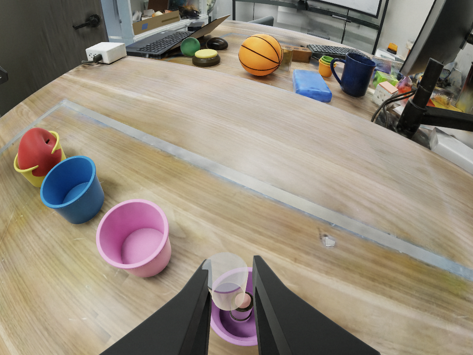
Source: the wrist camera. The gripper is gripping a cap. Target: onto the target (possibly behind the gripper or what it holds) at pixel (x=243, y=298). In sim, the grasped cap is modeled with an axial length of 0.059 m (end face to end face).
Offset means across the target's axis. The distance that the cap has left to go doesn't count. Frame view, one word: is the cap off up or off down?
up
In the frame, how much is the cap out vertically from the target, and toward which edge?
1.1 mm, toward the top edge
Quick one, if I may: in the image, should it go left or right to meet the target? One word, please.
right
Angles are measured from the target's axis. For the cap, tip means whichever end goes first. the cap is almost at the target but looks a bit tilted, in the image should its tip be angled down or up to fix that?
its tip should be angled down.
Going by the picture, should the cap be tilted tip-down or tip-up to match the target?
tip-down
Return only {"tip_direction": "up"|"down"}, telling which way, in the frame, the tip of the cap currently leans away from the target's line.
{"tip_direction": "up"}
